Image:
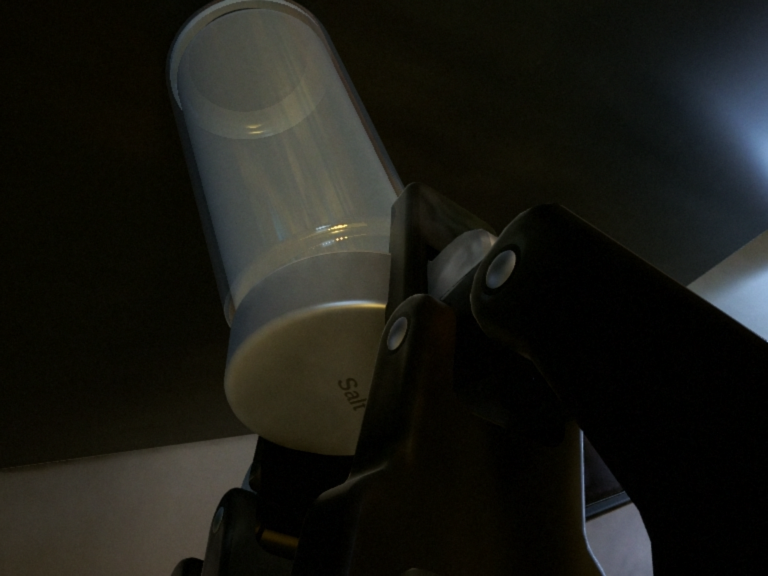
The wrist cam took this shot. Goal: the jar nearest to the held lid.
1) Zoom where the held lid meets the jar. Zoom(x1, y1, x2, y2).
zoom(120, 60, 540, 480)
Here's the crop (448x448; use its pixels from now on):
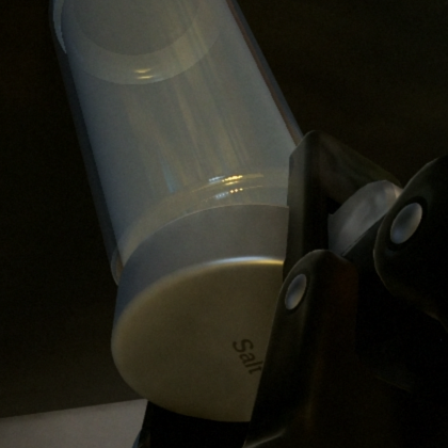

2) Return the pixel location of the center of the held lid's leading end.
(245, 294)

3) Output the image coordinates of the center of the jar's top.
(231, 255)

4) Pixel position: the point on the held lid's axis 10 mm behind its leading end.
(248, 340)

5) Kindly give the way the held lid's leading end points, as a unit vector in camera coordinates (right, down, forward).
[-0.09, -0.70, 0.71]

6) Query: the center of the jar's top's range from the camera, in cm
11.5 cm

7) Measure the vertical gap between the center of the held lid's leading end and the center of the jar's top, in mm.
8.8 mm

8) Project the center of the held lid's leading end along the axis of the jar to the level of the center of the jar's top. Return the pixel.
(230, 254)

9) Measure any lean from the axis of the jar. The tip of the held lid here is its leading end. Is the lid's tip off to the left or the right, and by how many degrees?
The right, 12°

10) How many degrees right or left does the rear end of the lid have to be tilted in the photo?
12° right.

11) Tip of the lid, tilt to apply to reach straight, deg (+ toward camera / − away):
17°

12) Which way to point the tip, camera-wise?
Toward the camera.

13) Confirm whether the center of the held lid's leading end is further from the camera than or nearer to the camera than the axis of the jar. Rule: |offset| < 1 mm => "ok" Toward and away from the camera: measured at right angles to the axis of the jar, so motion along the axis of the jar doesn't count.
ok
